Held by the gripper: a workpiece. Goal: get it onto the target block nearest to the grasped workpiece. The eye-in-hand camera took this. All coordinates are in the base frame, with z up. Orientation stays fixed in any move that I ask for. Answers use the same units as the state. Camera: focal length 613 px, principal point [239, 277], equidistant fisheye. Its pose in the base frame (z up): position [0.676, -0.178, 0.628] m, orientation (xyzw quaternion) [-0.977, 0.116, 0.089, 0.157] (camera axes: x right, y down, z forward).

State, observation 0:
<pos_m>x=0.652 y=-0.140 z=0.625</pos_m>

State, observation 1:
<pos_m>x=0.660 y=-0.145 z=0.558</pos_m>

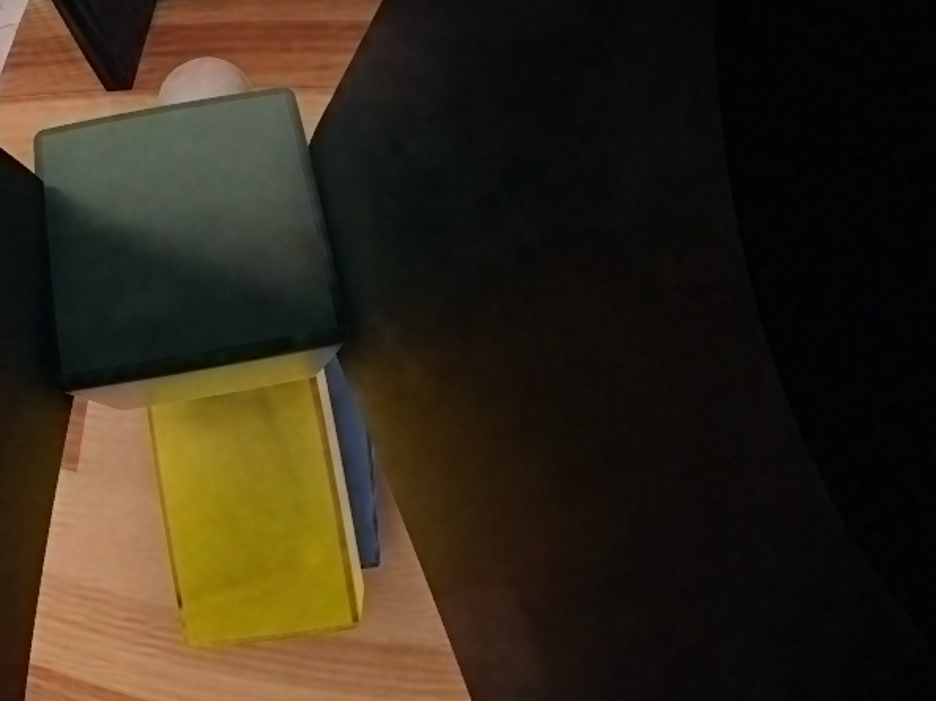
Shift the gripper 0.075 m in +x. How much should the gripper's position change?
x=0.075 y=0.000 z=0.000
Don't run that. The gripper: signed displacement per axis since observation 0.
x=0.008 y=-0.005 z=-0.067
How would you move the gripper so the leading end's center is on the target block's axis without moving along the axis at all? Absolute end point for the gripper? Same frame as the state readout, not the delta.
x=0.658 y=-0.169 z=0.558
